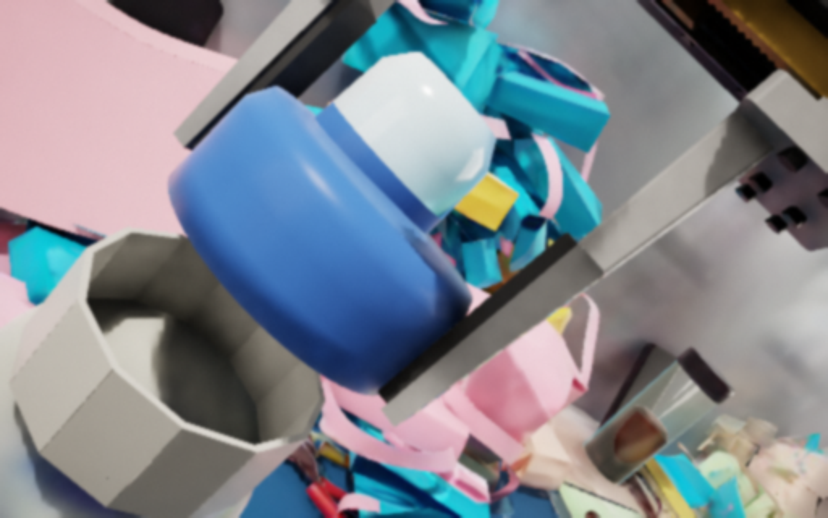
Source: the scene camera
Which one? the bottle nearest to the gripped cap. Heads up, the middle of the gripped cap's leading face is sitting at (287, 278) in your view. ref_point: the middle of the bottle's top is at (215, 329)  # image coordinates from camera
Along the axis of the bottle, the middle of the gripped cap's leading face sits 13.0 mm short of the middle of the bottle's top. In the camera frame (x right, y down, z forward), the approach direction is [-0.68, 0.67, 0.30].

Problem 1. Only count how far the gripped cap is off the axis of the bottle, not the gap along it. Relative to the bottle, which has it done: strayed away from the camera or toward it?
away
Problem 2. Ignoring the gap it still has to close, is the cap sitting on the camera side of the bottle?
No
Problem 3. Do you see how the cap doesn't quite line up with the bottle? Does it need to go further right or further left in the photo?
It needs to go further left.
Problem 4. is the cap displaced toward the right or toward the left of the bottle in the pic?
toward the right
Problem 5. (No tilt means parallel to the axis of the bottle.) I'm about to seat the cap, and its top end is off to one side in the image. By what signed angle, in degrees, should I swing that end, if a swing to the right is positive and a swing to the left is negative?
-4°
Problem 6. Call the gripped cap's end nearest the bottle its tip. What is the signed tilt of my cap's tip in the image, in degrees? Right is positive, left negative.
-4°
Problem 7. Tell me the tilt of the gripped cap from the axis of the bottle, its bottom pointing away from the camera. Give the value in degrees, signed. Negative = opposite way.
-10
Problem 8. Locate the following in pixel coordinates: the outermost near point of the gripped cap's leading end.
(254, 320)
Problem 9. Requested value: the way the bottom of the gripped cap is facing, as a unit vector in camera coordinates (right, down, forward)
[-0.73, 0.67, 0.13]
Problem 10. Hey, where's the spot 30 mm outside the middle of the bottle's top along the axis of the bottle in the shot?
(314, 222)
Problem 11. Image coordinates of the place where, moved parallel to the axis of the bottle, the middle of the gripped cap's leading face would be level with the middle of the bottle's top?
(248, 319)
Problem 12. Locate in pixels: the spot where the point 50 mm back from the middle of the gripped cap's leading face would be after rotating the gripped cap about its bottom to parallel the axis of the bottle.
(460, 93)
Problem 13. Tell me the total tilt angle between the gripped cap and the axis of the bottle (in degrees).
10°
